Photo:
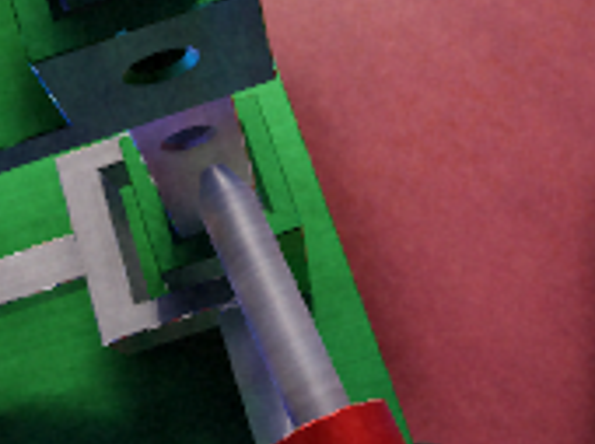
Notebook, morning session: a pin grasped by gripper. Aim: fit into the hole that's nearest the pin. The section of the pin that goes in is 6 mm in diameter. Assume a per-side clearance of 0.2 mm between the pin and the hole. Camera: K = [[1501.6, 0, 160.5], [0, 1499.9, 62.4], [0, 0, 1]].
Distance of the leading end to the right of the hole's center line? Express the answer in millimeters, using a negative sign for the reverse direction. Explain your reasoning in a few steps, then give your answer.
Leading end at [211, 168], hole at [159, 65]
Gap along the axis ≈ 12.3 mm
Pushed straight in, it lands at [176, 64]
Its miss has a component of 16.2 px right
Scale that way ≈ 9.37 px/mm
Offset = 16.2 / 9.37 = 1.7 mm
=> 1.7

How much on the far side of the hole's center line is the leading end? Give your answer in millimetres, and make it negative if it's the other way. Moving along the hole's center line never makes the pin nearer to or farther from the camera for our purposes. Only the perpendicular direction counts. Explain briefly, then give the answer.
Leading end at [211, 168], hole at [159, 65]
Gap along the axis ≈ 12.3 mm
Pushed straight in, it lands at [176, 64]
Its miss has a component of 4.3 px to the far side
Scale that way ≈ 3.36 px/mm
Offset = 4.3 / 3.36 = 1.3 mm
=> 1.3

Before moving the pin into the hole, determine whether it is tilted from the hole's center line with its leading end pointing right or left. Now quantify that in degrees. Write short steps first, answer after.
Leading end at [211, 168]
20 mm back along its center line: [289, 342]
If it were straight, that would be at [273, 351]
The difference has a component of 17.5 px right
At about 10.11 px/mm, that's 17.5 / 10.11 = 1.7 mm
Its back end leans asin(1.7 / 20) = 5° that way, so its leading end points left
=> 5° left
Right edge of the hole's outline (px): [190, 54]
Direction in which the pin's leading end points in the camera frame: [-0.37, -0.83, 0.43]
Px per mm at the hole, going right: 9.4
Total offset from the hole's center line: 2.2 mm
